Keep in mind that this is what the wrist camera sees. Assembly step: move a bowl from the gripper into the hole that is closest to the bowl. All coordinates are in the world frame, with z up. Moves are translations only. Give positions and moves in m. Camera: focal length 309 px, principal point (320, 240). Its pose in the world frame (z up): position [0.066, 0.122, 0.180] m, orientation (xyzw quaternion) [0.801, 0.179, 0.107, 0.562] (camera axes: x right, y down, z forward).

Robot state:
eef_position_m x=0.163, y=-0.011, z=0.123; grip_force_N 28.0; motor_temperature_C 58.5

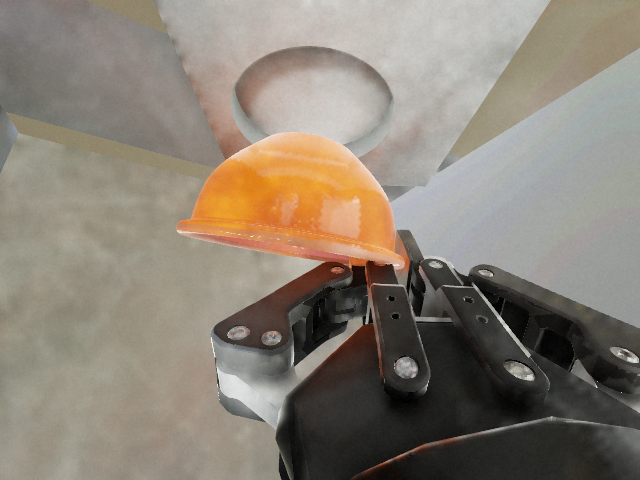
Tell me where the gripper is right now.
x=0.163, y=-0.011, z=0.123
